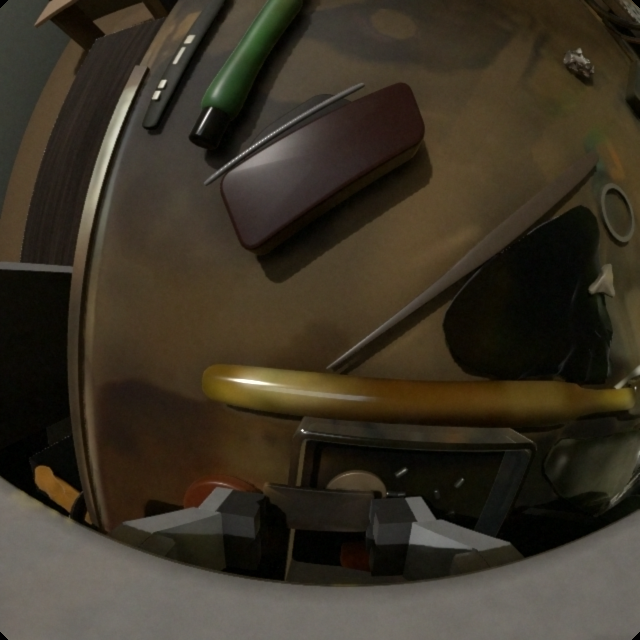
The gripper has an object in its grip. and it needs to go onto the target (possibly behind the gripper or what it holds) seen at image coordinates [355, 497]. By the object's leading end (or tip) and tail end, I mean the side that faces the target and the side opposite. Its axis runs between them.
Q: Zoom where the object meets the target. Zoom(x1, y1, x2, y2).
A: zoom(200, 370, 430, 600)
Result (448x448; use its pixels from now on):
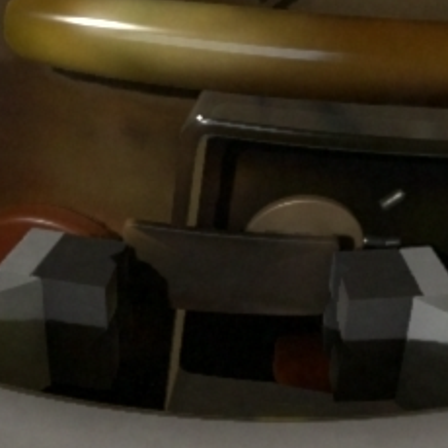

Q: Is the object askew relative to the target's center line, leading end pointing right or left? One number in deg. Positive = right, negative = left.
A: -1

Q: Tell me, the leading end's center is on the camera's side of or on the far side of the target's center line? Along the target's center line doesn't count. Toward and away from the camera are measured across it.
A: Camera's side

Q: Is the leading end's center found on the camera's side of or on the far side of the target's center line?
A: Camera's side
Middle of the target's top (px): (303, 248)
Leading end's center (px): (230, 267)
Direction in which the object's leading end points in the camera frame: [0.03, -0.07, 1.00]
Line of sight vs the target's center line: 38 deg
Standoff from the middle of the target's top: 9.6 mm
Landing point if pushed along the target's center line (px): (234, 231)
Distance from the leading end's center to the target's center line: 11.9 mm
